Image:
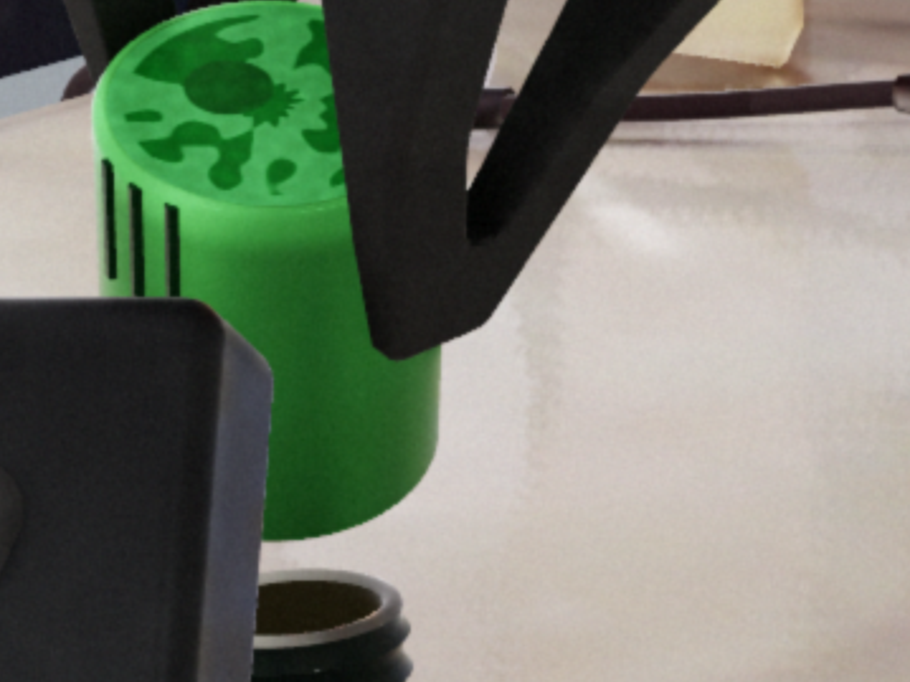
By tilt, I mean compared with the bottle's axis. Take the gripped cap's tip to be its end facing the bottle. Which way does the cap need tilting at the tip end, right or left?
Right

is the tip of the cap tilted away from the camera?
yes
